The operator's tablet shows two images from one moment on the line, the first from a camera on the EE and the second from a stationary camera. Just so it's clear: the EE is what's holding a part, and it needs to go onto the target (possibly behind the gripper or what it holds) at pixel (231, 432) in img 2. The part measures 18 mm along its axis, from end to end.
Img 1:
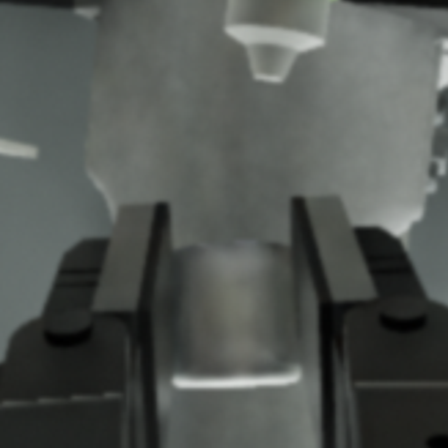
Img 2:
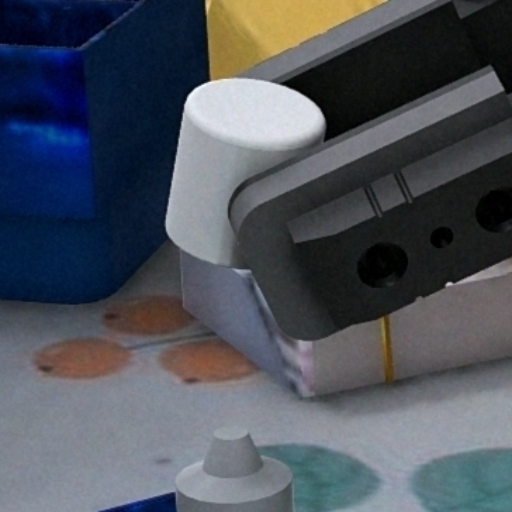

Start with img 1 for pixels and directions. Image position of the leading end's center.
[231, 251]

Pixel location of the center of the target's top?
[268, 78]

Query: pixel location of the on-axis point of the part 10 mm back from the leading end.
[233, 322]

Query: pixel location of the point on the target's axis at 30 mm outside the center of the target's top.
[241, 280]

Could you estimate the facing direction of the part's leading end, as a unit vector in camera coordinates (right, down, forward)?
[-0.04, -0.94, 0.33]

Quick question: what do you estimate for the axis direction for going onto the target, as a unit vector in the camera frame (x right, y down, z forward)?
[0.14, -0.98, 0.16]

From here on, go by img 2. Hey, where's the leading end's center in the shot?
[234, 235]

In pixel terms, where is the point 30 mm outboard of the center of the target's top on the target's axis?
[217, 214]

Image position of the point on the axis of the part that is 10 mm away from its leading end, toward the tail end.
[246, 166]

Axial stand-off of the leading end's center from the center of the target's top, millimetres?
26.0 mm

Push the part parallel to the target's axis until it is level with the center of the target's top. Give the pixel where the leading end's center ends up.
[245, 423]

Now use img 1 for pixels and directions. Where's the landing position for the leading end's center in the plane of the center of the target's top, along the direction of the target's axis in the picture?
[254, 74]

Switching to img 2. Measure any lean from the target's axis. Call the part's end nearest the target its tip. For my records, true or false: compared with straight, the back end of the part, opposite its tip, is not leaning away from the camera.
True

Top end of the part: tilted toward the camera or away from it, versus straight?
Toward

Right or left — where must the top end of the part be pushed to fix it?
It must be pushed to the left.

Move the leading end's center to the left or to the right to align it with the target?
left

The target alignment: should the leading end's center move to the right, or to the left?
left

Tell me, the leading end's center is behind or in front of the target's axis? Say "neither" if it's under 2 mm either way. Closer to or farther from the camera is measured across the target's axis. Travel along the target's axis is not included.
behind

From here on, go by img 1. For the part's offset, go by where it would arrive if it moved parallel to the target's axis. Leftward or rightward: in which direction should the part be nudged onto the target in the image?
Rightward

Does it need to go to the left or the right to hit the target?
right
